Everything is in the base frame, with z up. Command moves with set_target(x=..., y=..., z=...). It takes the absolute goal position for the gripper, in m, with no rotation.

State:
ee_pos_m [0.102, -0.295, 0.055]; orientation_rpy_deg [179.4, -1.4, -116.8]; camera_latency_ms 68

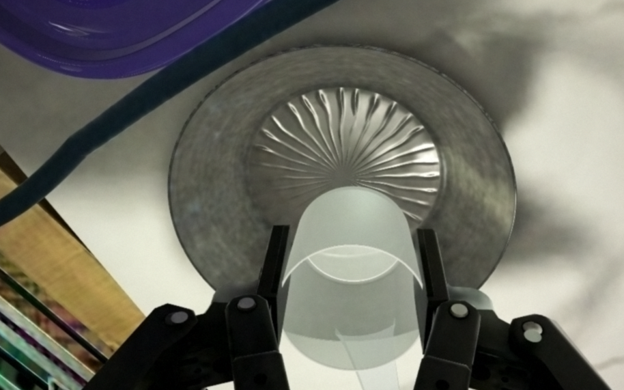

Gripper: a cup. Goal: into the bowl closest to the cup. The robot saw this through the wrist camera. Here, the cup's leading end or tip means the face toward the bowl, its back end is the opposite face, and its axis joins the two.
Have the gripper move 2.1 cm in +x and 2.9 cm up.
set_target(x=0.123, y=-0.295, z=0.084)

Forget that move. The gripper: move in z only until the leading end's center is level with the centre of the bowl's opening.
set_target(x=0.102, y=-0.295, z=0.050)
